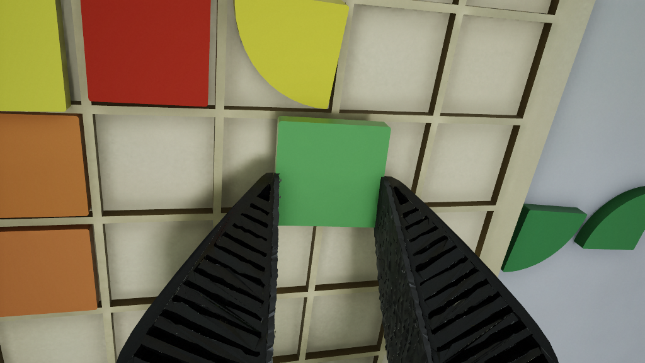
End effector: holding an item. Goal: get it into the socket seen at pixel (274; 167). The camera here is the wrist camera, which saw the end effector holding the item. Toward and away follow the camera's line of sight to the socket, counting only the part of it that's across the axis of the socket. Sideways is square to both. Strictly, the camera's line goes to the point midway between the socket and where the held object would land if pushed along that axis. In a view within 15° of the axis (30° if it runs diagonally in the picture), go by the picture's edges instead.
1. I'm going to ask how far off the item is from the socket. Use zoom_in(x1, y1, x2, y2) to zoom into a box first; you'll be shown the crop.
zoom_in(180, 20, 480, 320)
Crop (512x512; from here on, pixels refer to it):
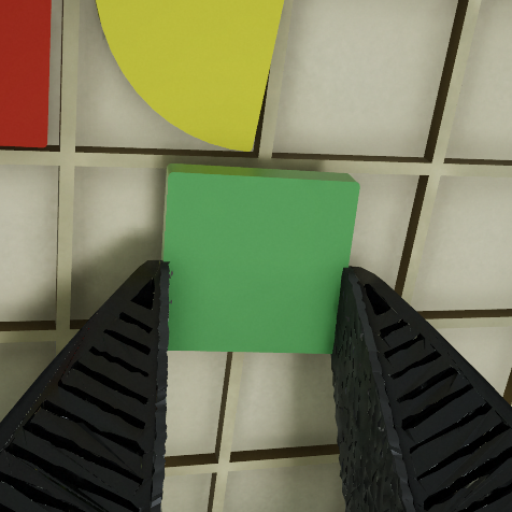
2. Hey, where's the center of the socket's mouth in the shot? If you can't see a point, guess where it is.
[161, 251]
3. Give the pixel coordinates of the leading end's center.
[252, 256]
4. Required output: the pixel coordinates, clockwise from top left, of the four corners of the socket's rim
[73, 164], [257, 170], [237, 325], [68, 329]
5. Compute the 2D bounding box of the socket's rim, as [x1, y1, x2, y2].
[68, 164, 257, 329]
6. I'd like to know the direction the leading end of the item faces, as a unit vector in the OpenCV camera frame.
[-0.13, -0.37, 0.92]
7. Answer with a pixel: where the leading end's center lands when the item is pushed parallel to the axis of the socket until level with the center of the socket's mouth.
[230, 221]
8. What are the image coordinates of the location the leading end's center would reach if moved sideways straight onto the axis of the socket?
[176, 289]
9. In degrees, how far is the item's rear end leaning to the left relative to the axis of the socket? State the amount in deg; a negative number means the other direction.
4
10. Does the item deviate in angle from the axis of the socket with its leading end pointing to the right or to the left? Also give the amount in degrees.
Right, 4°
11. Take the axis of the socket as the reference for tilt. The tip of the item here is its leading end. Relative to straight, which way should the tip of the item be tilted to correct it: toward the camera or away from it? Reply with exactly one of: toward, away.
toward
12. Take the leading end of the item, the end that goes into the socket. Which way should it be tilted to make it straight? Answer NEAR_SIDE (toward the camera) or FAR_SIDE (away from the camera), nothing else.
NEAR_SIDE
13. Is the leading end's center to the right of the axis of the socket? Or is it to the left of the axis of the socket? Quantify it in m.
Right, 0.0119 m
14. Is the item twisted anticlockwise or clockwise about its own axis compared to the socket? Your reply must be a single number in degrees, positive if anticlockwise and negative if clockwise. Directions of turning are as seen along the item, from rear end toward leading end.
1
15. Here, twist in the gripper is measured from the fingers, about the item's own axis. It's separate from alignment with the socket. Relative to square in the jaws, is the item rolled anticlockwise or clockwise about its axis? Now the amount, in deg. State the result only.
0°
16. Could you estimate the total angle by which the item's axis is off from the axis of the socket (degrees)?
9°
